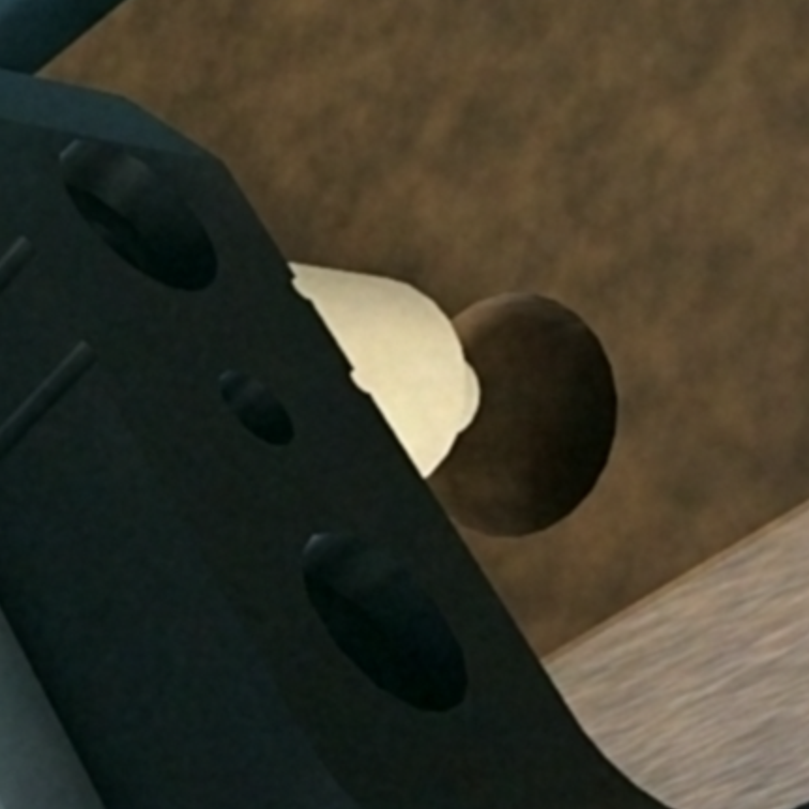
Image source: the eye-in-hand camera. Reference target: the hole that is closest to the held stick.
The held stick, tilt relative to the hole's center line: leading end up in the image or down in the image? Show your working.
Leading end at (449, 395)
10 mm back along its center line: (336, 383)
If it were straight, that would be at (336, 373)
The difference has a component of 10.2 px down in the image
At about 20.46 px/mm, that's 10.2 / 20.46 = 0.5 mm
Its back end leans asin(0.5 / 10) = 3° that way, so its leading end points up in the image
So: Up

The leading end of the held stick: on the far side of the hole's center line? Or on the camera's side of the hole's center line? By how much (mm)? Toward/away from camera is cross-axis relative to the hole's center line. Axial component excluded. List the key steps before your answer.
Leading end at (449, 395), hole at (510, 414)
Gap along the axis ≈ 1.4 mm
Pushed straight in, it lands at (463, 398)
Its miss has a component of 48.3 px away from the camera
Scale that way ≈ 16.26 px/mm
Offset = 48.3 / 16.26 = 3.0 mm
So: 3.0 mm to the far side

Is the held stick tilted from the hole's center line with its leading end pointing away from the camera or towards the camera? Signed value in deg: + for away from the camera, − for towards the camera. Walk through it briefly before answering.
If it were straight, the held stick would be seen about 34° from end-on
It's seen about 34° from end-on
Its back end leans 34 - 34 = 0°
So: 0

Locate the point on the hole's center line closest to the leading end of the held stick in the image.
(495, 411)
